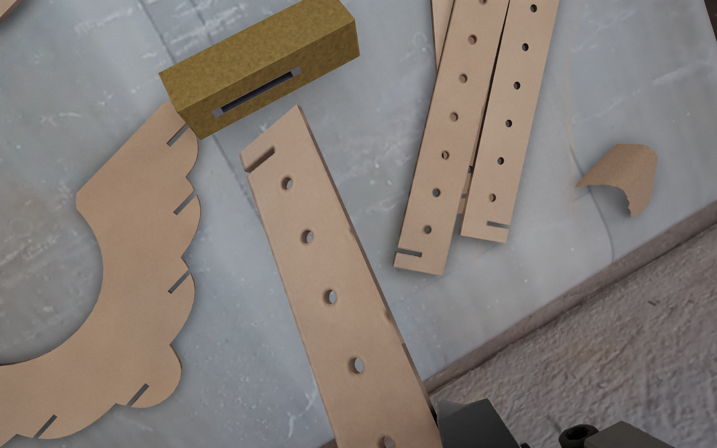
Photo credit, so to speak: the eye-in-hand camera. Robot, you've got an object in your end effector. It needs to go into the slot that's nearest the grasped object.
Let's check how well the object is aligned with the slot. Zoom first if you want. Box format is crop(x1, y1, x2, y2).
crop(60, 18, 490, 448)
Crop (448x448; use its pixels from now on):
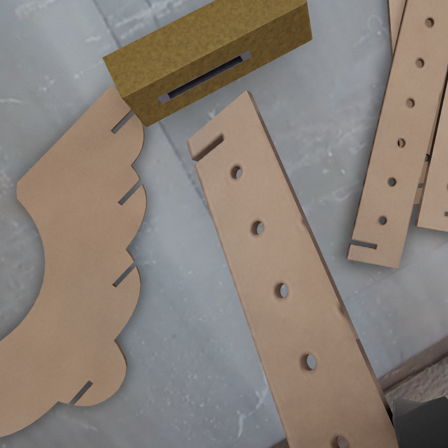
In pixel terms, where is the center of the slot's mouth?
(205, 77)
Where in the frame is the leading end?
(217, 117)
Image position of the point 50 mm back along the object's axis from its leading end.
(259, 224)
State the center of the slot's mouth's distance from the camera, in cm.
19.2 cm
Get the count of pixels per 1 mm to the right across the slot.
2.4
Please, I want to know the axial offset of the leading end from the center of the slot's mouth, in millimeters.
22 mm
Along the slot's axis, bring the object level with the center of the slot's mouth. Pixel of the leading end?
(195, 80)
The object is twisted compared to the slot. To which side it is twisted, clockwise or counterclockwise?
Counterclockwise
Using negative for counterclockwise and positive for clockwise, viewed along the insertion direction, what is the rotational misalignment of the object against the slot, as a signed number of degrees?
-26°
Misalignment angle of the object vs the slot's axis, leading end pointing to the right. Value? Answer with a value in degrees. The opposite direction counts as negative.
7
